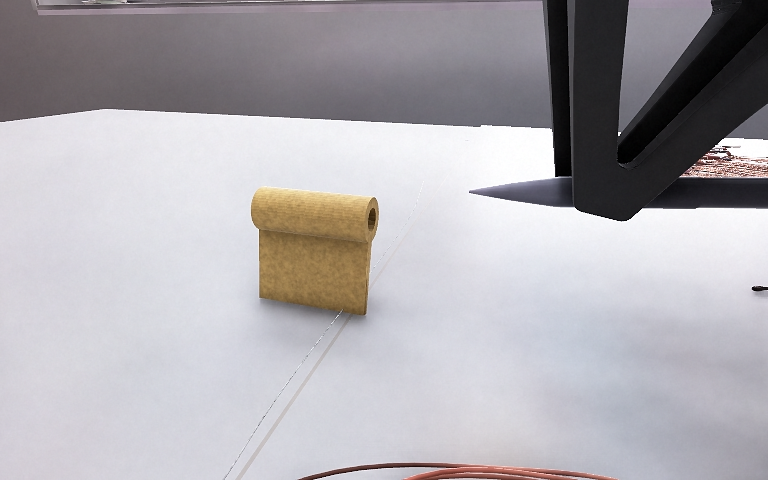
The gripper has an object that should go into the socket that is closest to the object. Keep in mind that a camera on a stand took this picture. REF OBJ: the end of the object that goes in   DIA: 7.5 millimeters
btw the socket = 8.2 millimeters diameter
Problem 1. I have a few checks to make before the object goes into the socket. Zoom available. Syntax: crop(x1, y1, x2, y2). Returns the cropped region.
crop(310, 40, 600, 330)
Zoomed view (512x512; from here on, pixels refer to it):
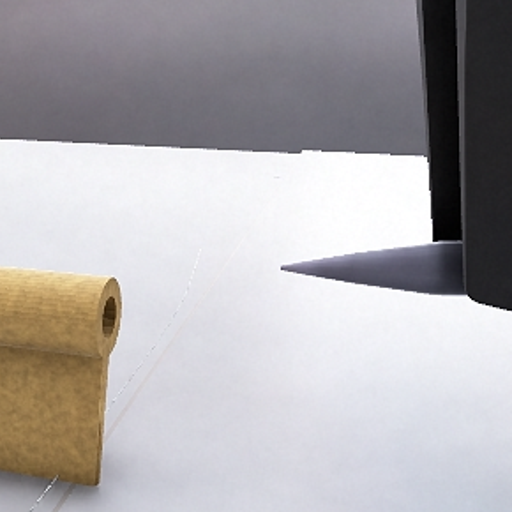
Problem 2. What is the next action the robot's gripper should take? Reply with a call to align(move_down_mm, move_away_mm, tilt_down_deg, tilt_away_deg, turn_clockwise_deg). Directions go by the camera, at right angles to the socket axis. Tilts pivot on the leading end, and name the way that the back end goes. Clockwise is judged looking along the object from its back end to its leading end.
align(12.0, 4.2, 5, -2, 0)
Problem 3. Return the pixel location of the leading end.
(280, 267)
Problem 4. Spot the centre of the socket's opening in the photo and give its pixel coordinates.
(109, 317)
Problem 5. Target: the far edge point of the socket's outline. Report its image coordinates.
(115, 317)
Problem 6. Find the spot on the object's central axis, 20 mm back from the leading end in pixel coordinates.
(402, 268)
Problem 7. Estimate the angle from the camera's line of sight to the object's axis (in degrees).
86 deg
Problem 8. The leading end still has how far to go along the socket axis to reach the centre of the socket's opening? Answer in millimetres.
31.1 mm
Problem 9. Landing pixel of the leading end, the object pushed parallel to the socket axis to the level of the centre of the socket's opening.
(108, 253)
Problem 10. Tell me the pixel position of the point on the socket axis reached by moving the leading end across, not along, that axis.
(274, 336)
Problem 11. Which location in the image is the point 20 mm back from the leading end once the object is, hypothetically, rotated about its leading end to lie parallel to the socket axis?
(402, 278)
